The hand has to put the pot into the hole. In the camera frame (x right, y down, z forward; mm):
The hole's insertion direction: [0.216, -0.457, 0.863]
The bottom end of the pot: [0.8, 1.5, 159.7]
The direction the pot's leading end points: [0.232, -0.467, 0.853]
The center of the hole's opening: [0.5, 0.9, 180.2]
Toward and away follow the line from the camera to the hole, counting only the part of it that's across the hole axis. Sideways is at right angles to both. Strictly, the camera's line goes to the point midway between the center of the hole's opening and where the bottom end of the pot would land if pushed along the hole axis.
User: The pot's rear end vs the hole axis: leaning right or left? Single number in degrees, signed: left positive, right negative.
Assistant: +1
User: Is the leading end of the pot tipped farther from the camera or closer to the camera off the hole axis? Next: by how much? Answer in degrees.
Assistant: 1 degree closer
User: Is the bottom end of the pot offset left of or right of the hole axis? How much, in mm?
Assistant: 0.6 mm right
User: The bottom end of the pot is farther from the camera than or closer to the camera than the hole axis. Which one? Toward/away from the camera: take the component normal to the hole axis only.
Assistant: Closer
